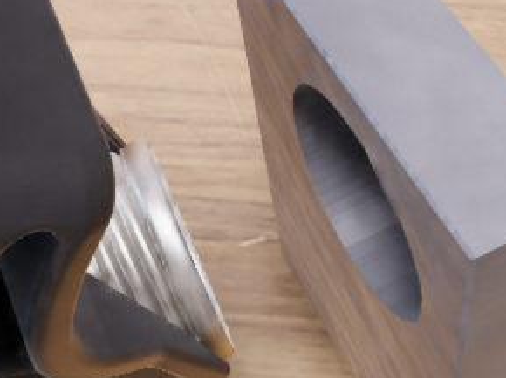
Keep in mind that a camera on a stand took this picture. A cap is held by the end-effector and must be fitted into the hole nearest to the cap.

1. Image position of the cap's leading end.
x=191, y=246
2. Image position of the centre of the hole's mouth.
x=353, y=204
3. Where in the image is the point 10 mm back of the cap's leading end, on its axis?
x=136, y=269
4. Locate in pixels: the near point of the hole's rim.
x=387, y=190
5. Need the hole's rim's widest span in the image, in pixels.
265 px
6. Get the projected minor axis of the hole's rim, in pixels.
63 px
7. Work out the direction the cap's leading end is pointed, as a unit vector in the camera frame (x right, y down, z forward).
[0.92, -0.38, 0.11]
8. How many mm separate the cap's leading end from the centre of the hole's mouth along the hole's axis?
27.0 mm
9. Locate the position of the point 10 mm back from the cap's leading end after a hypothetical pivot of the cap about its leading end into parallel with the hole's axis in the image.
x=137, y=271
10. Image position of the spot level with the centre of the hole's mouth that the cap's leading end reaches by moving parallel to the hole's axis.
x=331, y=179
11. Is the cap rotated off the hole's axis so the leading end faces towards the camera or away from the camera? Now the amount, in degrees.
Towards, 6.2°
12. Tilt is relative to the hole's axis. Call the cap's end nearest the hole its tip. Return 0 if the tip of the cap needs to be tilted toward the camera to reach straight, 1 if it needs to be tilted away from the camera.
1
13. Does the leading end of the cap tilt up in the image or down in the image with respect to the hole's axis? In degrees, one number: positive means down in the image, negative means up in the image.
2.8
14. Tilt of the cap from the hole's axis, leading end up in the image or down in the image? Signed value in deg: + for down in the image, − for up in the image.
2.8
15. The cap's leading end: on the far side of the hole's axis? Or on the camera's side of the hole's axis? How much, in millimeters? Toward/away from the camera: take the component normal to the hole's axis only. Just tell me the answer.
Far side, 6.9 mm
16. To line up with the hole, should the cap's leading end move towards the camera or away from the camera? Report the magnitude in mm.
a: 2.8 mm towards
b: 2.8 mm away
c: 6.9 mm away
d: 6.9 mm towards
d
